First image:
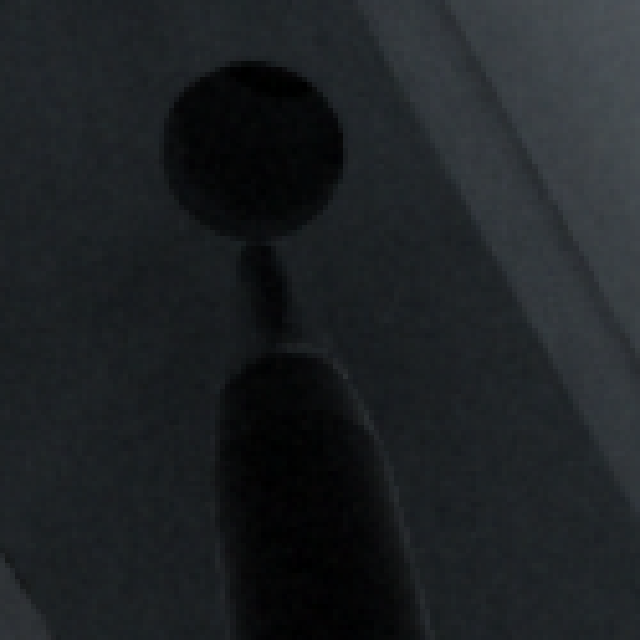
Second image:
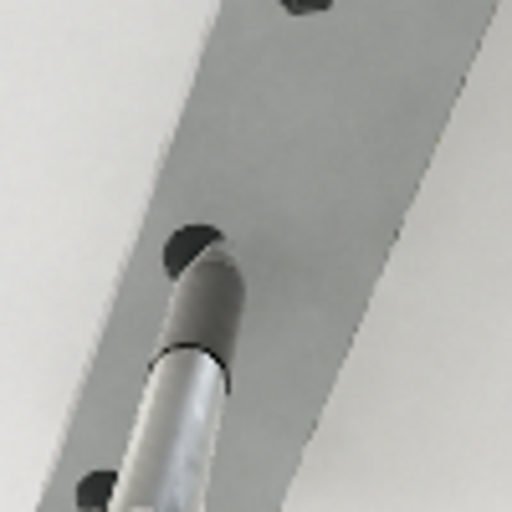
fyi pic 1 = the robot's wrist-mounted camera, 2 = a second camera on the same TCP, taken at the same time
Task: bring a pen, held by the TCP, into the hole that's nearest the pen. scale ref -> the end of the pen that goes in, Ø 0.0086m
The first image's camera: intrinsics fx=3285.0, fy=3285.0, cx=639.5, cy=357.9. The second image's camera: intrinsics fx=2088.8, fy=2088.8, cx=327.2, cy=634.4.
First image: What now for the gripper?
Swing the pen's back end 7° left and 9° toward the top of the picture, pivoting on its leading end. Shift the pen 5.1 mm toward the top of the picture. Then slide it straight in.

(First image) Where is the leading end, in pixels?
(256,259)

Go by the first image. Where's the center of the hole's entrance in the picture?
(252,152)

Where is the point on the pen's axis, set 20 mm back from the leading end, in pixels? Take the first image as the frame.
(287,418)

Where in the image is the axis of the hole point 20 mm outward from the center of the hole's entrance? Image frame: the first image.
(231,241)

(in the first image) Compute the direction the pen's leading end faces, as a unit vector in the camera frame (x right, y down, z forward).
[-0.18, -0.42, 0.89]

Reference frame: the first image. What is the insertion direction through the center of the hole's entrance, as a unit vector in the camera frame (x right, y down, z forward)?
[-0.06, -0.28, 0.96]

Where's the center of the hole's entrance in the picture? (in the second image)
(199,258)

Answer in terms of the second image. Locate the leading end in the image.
(223,245)

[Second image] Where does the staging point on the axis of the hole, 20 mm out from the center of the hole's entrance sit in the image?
(185,321)

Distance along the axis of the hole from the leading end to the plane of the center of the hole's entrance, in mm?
3.9 mm

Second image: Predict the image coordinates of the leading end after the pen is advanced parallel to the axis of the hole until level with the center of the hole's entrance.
(225,234)

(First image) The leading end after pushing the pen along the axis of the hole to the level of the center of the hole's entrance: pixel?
(260,241)
